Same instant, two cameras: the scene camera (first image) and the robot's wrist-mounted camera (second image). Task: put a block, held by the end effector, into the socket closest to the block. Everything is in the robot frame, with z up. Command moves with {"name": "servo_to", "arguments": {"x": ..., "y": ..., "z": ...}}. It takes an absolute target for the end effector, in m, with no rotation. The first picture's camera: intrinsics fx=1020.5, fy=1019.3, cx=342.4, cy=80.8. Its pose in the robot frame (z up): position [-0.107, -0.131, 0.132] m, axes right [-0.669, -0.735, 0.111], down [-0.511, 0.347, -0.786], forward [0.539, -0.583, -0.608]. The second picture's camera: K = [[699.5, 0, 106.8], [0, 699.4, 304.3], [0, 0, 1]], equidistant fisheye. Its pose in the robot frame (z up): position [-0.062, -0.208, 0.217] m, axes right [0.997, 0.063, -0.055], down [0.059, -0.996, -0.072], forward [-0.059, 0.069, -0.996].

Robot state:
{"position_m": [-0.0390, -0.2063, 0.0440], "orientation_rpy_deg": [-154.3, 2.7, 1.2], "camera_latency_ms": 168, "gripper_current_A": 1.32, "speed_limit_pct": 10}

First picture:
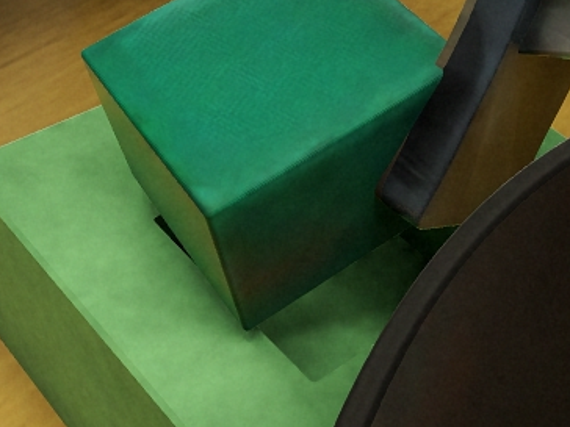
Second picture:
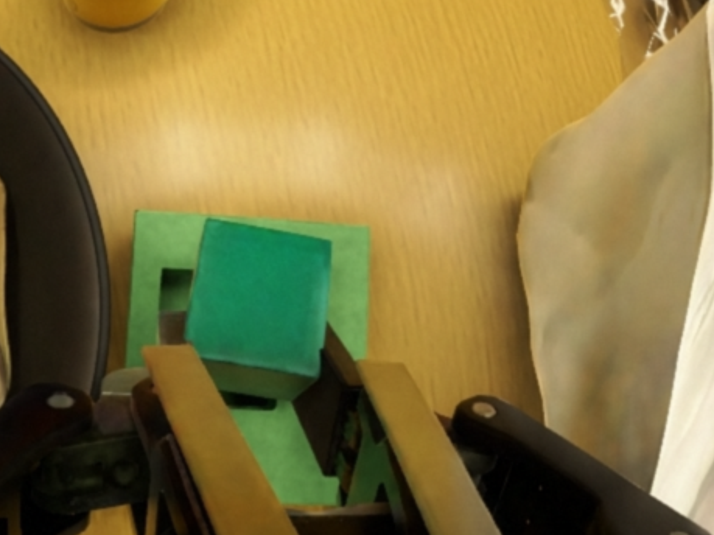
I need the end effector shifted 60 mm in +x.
{"name": "servo_to", "arguments": {"x": 0.0210, "y": -0.2063, "z": 0.0440}}
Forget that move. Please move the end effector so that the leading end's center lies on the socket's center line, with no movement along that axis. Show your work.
Now at [-0.0390, -0.2063, 0.0440]
Move by [-0.0054, -0.0030, 0.0000]
x: -0.0390 - 0.0054 = -0.0444
y: -0.2063 - 0.0030 = -0.2093
z: 0.0440 + 0.0000 = 0.0440
Answer: {"name": "servo_to", "arguments": {"x": -0.0444, "y": -0.2093, "z": 0.0440}}
